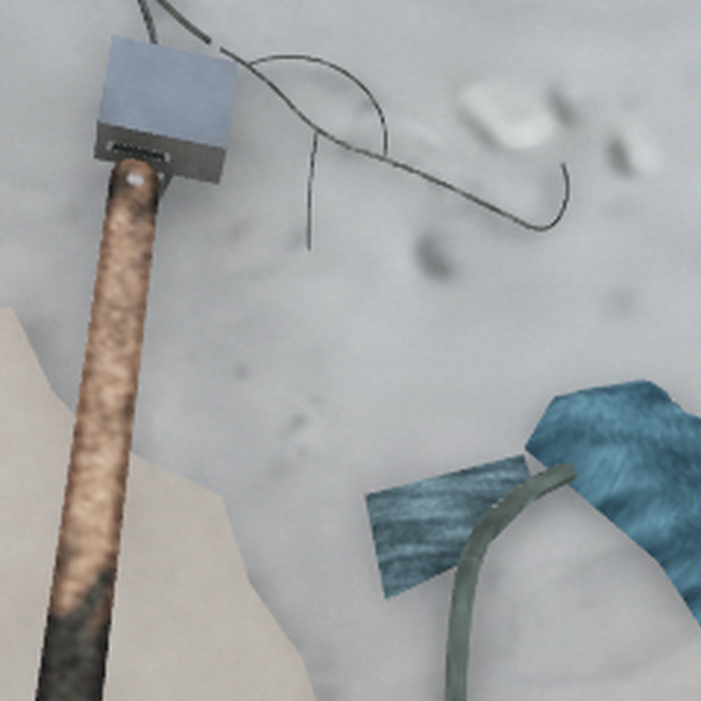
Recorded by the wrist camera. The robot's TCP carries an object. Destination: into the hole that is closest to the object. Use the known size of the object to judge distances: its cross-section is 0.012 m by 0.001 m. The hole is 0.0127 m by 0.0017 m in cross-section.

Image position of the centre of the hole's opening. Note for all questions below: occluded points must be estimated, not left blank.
[138, 151]
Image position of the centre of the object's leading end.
[137, 162]
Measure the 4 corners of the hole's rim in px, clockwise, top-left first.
[113, 143], [165, 154], [164, 160], [112, 149]
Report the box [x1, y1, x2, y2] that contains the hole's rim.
[112, 143, 165, 160]
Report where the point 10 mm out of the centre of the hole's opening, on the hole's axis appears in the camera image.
[134, 183]
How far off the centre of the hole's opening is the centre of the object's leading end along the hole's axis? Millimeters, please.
1.3 mm
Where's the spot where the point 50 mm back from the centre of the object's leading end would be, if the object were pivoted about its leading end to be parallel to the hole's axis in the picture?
[112, 326]
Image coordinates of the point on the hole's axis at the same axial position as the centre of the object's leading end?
[138, 156]
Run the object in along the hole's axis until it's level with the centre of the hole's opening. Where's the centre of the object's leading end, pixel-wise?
[138, 158]
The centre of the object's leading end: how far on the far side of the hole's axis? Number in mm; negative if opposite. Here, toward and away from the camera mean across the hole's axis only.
+1.7
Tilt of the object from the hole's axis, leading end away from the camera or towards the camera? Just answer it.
Away
